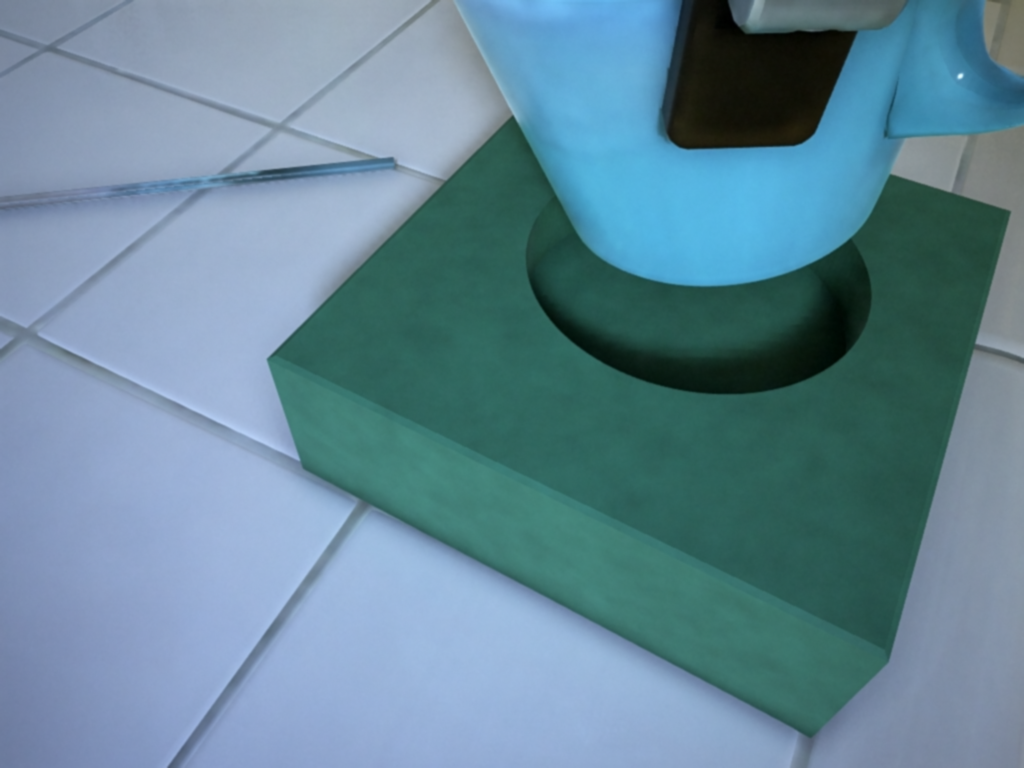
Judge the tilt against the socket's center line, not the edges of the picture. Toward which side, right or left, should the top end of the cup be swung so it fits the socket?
right
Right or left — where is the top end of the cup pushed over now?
It is pushed over to the left.
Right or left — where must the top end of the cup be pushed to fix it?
It must be pushed to the right.
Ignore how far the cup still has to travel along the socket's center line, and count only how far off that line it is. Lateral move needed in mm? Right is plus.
-1 mm
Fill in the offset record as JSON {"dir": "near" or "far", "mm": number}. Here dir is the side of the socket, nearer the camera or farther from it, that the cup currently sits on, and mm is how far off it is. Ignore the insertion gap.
{"dir": "far", "mm": 11}
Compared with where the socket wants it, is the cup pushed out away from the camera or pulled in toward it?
Pushed out
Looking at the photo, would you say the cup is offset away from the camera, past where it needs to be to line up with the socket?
Yes
